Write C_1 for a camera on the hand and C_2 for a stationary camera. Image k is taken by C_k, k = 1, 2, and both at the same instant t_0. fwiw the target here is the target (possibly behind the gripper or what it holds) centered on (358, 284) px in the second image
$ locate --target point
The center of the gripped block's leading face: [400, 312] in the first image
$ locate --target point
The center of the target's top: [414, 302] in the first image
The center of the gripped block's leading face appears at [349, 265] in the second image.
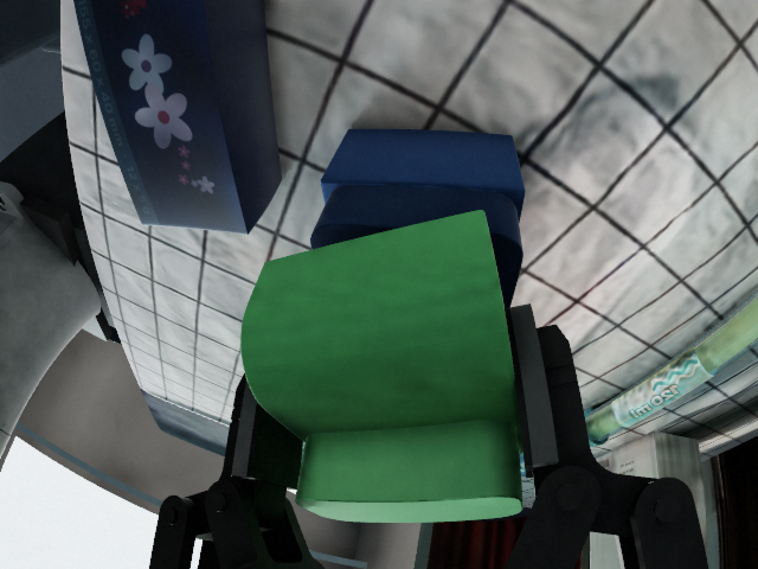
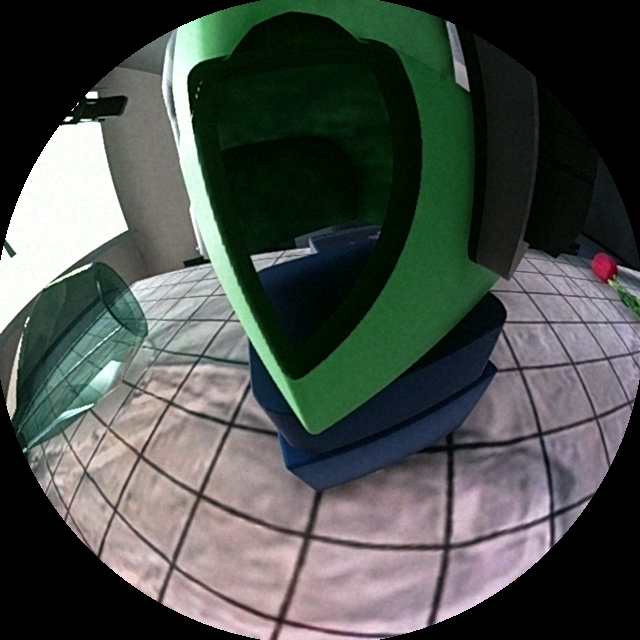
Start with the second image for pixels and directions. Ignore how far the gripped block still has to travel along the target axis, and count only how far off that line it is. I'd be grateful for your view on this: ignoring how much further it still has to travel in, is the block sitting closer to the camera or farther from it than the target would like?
farther

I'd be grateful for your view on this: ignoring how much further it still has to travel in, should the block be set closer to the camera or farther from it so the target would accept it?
closer

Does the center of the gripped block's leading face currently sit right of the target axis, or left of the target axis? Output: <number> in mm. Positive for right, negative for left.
-1.8

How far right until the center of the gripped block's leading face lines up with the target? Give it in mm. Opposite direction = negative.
1.8

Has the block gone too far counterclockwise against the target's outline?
Yes

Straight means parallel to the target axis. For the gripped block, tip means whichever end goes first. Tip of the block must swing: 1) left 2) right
2

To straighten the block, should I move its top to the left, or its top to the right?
Top to the left

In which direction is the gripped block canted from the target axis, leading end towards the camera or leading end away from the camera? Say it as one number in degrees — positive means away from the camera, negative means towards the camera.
4

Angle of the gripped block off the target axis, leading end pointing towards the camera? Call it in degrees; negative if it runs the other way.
-4

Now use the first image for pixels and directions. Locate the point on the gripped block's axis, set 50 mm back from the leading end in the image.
[389, 472]

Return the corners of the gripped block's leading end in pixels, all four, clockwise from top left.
[263, 261], [483, 207], [512, 352], [349, 376]

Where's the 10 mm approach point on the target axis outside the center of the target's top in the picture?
[410, 328]

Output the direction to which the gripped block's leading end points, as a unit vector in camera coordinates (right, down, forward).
[0.08, -0.71, 0.70]

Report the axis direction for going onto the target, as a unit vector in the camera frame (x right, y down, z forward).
[0.17, -0.73, 0.66]

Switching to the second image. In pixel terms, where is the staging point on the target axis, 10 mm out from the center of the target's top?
[354, 248]

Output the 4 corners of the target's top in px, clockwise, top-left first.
[246, 272], [393, 235], [521, 313], [252, 429]

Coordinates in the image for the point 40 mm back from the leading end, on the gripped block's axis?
[338, 106]

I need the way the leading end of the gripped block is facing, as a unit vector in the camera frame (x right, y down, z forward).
[0.10, 0.73, 0.67]

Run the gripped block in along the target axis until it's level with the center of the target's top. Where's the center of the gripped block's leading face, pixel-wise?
[351, 278]

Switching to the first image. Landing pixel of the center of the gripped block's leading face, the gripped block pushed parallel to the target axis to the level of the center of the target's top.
[402, 302]
